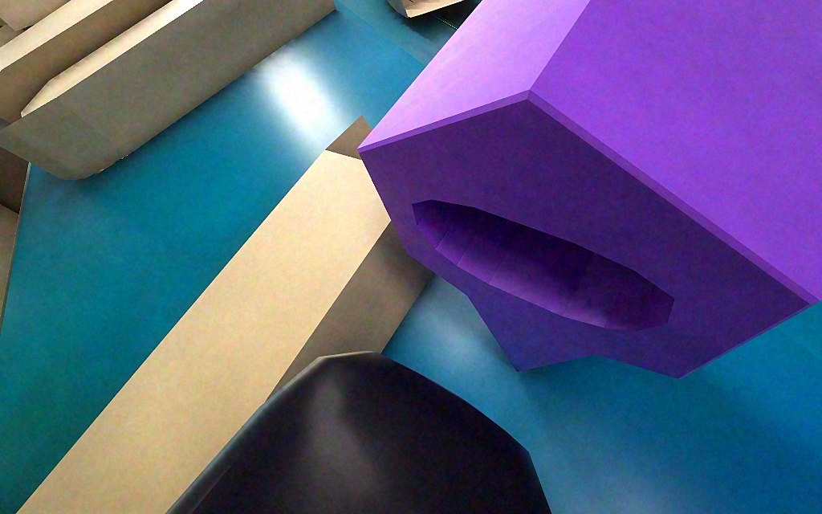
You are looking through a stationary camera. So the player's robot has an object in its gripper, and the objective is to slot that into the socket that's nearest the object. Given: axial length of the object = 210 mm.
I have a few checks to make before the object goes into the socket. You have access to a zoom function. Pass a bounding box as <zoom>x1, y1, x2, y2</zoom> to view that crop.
<zoom>312, 4, 822, 514</zoom>
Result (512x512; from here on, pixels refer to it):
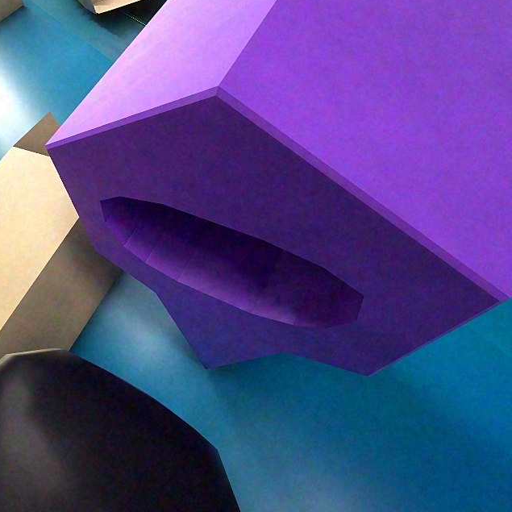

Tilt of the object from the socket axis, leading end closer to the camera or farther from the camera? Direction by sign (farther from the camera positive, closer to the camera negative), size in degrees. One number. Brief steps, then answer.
Leading end at (133, 396)
10 mm back along its center line: (103, 444)
If it were straight, that would be at (105, 446)
The difference has a component of 1.1 px closer to the camera
At about 0.48 px/mm, that's 1.1 / 0.48 = 2.3 mm
Its rear end leans asin(2.3 / 10) = 13° that way, so its leading end points farther from the camera
So: 13

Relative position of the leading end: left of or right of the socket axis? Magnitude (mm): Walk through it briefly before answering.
Leading end at (133, 396), socket at (209, 264)
Gap along the axis ≈ 31.3 mm
Pushed straight in, it lands at (207, 264)
Its miss has a component of 1.6 px left
Scale that way ≈ 4.84 px/mm
Offset = 1.6 / 4.84 = 0.3 mm
So: left, 0.3 mm
